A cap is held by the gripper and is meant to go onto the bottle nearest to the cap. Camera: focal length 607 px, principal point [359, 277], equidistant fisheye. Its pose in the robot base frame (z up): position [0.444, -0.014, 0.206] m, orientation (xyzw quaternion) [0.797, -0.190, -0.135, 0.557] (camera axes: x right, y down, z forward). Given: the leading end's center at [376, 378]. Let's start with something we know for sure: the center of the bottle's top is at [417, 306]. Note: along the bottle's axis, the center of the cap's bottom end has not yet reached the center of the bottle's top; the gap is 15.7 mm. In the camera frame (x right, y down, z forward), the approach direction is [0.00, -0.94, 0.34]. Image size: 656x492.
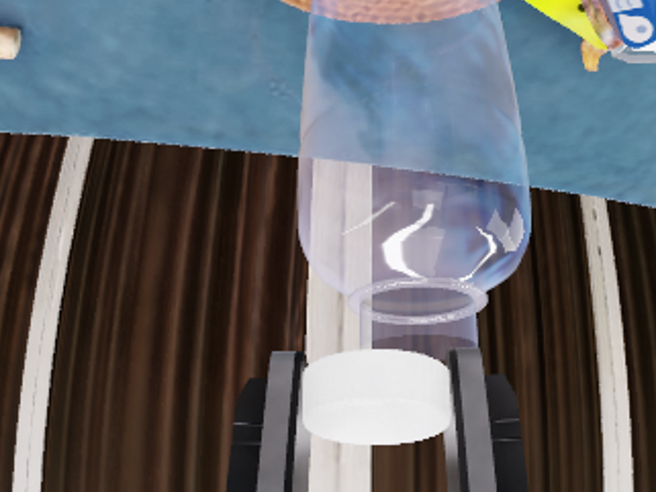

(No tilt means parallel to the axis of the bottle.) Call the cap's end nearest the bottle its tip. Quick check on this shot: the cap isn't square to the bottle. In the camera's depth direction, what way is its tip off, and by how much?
Away from the camera, 11°
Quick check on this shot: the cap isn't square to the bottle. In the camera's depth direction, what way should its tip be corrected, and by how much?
Toward the camera, 11°
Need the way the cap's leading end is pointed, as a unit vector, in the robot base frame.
[-0.08, -0.16, -0.98]
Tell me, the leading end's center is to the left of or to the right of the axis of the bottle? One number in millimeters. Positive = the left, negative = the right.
9
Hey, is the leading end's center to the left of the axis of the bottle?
Yes
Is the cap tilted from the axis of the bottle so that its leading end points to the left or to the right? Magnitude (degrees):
Left, 1°
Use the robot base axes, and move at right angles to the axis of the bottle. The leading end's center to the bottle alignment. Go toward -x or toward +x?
+x
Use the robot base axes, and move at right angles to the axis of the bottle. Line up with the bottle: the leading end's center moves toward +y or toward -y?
-y
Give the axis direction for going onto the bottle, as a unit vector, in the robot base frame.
[0.00, 0.00, -1.00]
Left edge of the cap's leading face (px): [302, 379]
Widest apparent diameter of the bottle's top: 140 px
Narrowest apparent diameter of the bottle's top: 42 px
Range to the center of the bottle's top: 13.3 cm
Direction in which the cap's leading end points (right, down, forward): [0.00, -0.86, 0.51]
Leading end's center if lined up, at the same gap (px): [419, 376]
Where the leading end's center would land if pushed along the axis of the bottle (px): [376, 308]
